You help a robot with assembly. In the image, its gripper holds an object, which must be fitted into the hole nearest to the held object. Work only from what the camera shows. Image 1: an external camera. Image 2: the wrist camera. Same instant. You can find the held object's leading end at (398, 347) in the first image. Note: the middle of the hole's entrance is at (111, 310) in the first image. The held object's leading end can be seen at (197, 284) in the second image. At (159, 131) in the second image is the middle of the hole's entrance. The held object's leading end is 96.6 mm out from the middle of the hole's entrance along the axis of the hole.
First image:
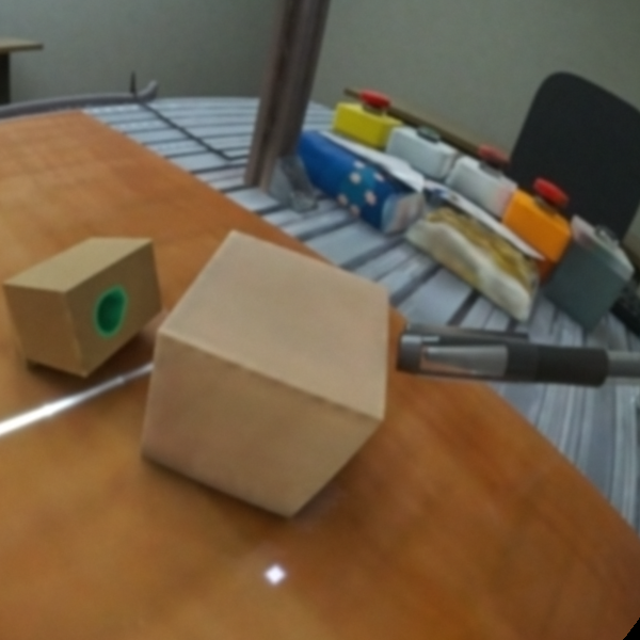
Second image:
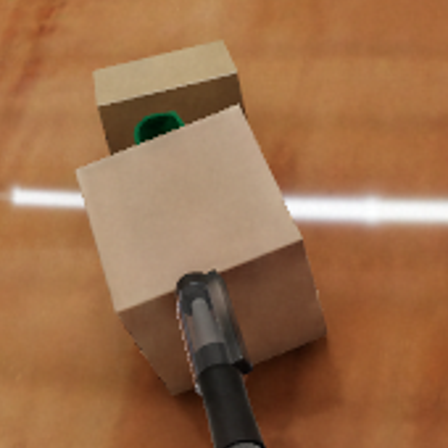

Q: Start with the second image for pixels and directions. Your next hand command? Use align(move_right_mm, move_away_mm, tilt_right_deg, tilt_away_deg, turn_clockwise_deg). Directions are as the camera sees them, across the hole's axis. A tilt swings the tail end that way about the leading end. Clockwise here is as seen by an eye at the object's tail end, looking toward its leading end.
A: align(-0.1, -0.1, -1, 0, 0)
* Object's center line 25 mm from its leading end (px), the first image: (481, 355)
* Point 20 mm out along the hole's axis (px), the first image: (158, 317)
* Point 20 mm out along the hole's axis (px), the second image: (165, 156)
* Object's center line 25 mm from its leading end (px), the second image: (213, 340)
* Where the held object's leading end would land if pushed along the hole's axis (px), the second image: (159, 131)
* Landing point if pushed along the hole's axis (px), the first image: (111, 310)
